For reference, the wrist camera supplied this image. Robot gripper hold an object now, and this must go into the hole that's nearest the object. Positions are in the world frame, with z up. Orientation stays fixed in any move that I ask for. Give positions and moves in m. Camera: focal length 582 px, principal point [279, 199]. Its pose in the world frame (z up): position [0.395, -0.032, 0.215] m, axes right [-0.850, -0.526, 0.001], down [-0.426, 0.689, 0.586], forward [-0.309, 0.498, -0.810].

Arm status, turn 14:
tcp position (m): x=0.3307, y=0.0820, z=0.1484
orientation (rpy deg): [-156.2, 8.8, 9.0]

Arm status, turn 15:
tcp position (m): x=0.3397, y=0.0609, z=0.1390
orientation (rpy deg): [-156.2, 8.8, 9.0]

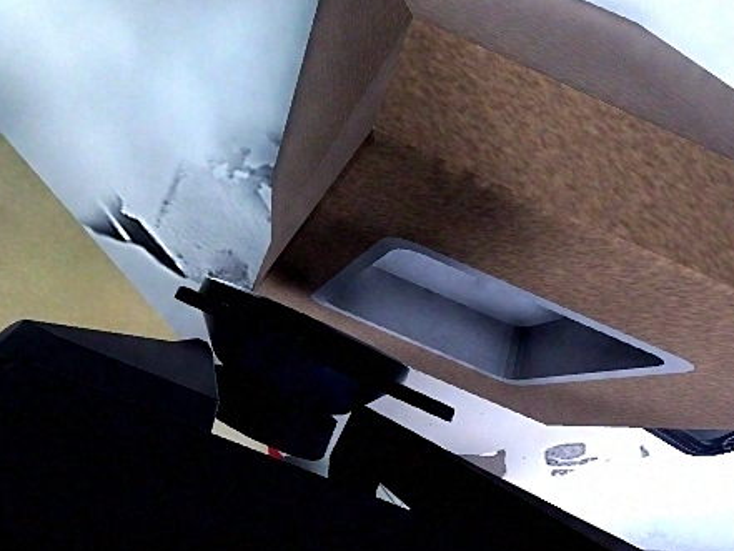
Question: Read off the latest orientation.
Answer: [-156.2, 8.8, 9.0]

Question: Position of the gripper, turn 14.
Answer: x=0.3307, y=0.0820, z=0.1484

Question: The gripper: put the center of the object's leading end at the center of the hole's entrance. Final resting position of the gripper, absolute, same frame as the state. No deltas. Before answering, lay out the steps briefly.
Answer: Now at x=0.3397, y=0.0609, z=0.1390
Move by x=-0.0320, y=-0.0150, z=-0.0011
x: 0.3397 - 0.0320 = 0.3077
y: 0.0609 - 0.0150 = 0.0459
z: 0.1390 - 0.0011 = 0.1379
So: x=0.3077, y=0.0459, z=0.1379

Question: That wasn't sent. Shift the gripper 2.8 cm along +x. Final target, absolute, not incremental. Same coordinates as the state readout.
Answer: x=0.3677, y=0.0609, z=0.1390
